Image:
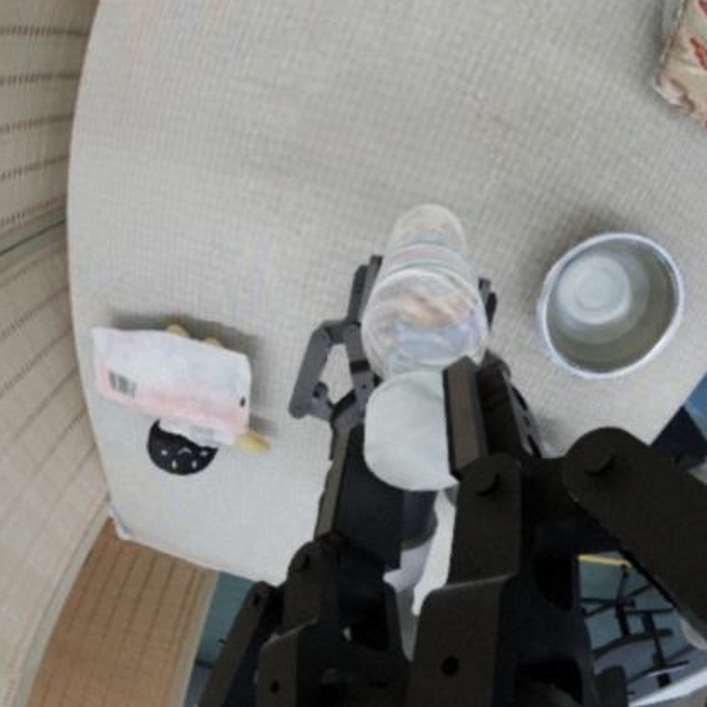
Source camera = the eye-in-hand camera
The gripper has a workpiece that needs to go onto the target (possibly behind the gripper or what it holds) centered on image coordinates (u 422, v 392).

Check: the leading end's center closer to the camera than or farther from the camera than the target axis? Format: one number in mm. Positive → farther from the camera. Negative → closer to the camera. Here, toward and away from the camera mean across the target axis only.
-15

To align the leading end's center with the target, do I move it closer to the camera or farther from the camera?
Farther

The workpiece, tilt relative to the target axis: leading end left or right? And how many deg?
Left, 2°

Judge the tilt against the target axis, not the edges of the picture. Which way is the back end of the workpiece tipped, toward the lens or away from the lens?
Away from the lens

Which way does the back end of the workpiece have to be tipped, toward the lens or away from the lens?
Toward the lens
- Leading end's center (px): (421,414)
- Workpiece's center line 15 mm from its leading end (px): (422,455)
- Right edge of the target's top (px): (457,393)
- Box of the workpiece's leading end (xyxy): [366, 371, 475, 450]
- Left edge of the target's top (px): (387,391)
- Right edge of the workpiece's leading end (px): (476,414)
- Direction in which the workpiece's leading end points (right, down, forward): [-0.05, -0.65, 0.76]
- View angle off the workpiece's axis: 44°
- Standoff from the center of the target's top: 31 mm
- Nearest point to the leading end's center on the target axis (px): (420,452)
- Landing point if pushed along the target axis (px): (422,356)
